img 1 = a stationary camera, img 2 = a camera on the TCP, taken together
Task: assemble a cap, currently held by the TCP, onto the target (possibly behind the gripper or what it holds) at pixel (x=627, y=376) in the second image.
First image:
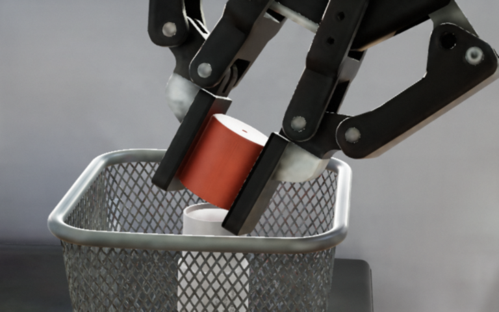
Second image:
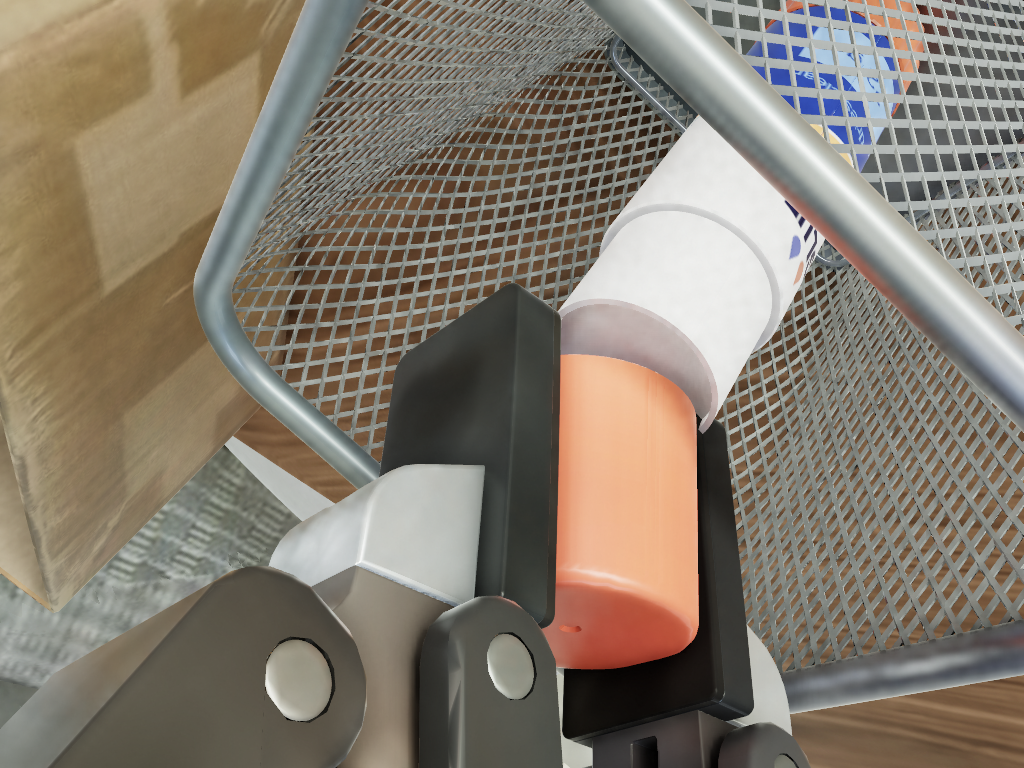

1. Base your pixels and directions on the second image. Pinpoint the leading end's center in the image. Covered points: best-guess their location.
(581, 419)
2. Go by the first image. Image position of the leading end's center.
(211, 193)
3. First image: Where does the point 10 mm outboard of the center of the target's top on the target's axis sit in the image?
(215, 185)
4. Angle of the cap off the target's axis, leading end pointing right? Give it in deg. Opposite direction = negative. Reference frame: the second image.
-26
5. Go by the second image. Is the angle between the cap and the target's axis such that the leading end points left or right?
Left
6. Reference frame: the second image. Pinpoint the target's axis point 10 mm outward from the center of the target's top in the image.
(591, 430)
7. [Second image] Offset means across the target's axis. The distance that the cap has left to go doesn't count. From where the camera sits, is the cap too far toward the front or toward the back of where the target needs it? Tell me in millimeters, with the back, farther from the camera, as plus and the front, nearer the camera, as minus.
+2.2 mm
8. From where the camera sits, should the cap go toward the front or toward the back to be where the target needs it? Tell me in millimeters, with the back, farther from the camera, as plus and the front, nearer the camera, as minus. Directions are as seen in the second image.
-2.2 mm
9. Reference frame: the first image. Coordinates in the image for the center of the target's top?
(215, 211)
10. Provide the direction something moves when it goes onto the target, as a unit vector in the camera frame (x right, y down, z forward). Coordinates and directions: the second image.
[0.49, -0.63, 0.61]
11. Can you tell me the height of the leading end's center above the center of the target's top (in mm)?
7.6 mm
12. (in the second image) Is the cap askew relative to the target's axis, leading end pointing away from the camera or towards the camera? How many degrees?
Towards, 2°
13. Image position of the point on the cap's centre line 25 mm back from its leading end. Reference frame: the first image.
(243, 133)
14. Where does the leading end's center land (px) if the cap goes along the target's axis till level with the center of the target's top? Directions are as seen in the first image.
(211, 213)
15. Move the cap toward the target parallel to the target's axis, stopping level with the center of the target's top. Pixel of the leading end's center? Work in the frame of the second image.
(609, 378)
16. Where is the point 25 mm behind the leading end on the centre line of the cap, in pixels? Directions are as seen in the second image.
(570, 621)
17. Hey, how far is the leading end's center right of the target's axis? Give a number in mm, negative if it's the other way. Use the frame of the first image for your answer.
-1.5
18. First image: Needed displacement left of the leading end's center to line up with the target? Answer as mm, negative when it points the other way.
-1.5
